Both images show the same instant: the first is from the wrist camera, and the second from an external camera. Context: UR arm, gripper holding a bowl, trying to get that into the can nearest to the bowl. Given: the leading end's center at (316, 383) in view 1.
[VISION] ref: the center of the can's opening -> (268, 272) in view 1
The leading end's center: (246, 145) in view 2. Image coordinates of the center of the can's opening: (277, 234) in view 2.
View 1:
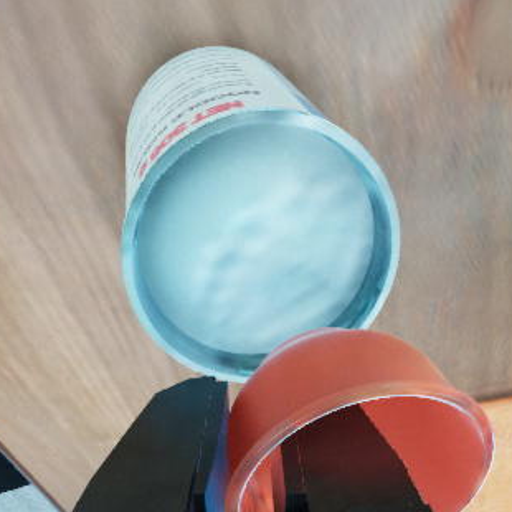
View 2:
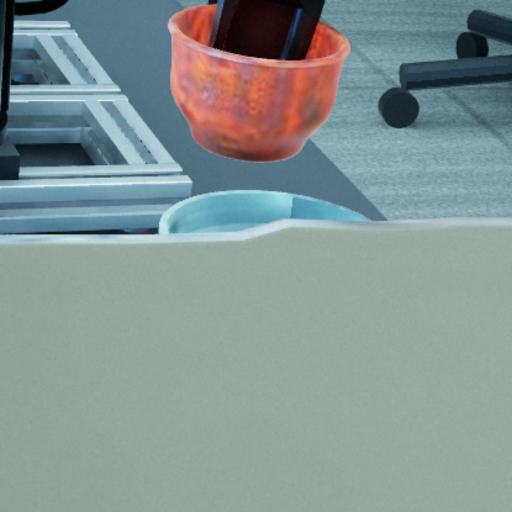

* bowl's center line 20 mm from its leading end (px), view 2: (255, 74)
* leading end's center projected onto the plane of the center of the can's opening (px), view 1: (289, 316)
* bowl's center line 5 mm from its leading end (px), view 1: (322, 397)
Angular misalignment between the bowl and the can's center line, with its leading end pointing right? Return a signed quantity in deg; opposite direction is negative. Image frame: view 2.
0
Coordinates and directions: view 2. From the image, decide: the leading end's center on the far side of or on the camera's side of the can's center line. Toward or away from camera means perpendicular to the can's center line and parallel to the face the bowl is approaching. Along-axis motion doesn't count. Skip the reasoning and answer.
camera's side
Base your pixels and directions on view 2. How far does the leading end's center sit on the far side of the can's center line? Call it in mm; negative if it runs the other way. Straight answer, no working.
-6.8
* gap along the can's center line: 27.1 mm
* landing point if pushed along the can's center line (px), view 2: (236, 238)
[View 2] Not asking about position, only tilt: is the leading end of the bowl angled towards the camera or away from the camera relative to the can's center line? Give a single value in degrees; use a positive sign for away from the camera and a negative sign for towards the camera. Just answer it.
0
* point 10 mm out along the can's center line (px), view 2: (281, 200)
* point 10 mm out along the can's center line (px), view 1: (276, 294)
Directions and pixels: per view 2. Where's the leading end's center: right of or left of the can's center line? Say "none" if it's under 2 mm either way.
left
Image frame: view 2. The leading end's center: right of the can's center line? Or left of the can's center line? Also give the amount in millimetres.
11.0 mm left
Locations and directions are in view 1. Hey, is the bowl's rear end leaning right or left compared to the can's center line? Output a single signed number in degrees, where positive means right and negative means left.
0
